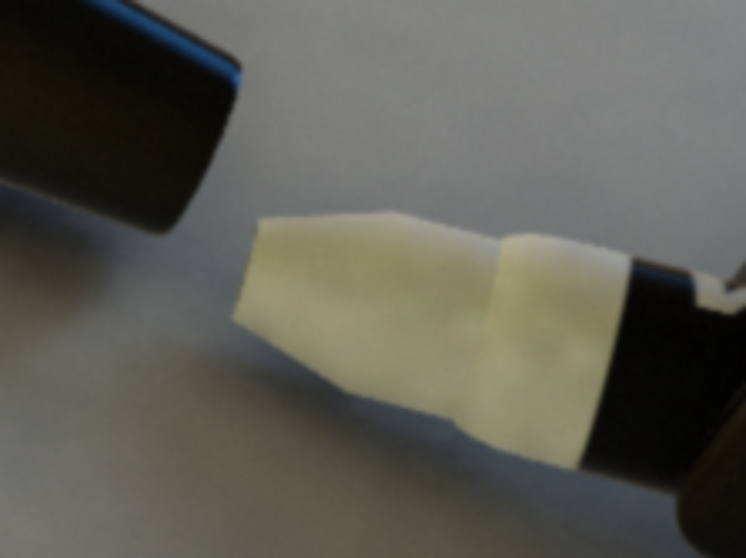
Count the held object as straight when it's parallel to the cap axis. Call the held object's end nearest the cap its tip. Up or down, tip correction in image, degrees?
Up 9.4°

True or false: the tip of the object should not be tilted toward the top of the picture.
False

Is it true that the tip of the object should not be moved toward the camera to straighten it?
No

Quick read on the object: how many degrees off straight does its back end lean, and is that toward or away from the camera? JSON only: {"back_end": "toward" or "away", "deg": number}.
{"back_end": "toward", "deg": 7.8}

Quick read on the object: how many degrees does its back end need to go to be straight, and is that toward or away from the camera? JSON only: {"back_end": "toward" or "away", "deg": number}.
{"back_end": "away", "deg": 7.8}

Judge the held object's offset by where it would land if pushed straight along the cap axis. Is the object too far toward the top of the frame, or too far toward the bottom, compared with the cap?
Too far toward the bottom

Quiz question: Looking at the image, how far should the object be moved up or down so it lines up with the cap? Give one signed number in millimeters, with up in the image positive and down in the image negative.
+7 mm

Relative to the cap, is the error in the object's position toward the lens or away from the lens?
Toward the lens
